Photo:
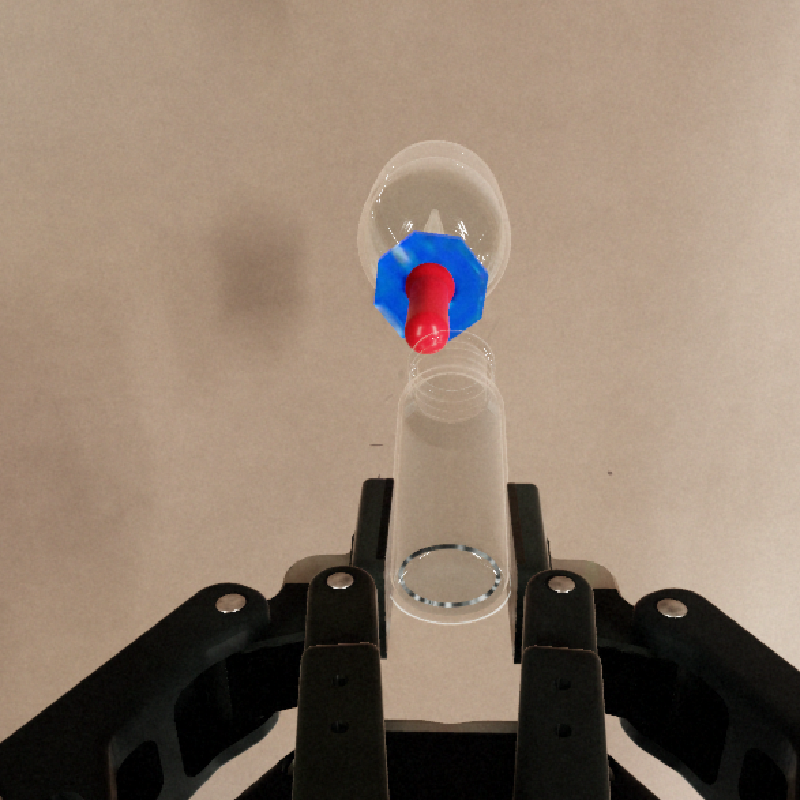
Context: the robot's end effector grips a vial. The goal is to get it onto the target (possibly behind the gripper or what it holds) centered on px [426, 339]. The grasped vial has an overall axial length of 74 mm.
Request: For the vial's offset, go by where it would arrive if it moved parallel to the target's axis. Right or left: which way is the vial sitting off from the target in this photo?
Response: right
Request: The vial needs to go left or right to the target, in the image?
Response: Left
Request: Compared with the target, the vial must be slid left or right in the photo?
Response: Left
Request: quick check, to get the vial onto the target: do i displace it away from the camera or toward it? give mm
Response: toward the camera, 1.6 mm
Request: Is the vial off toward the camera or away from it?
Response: away
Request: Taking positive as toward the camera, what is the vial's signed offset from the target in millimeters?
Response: -1.6 mm
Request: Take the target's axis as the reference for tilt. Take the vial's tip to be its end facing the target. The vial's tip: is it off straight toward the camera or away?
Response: Toward, by 14°.
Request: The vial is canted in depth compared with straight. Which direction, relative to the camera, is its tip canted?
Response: Toward the camera
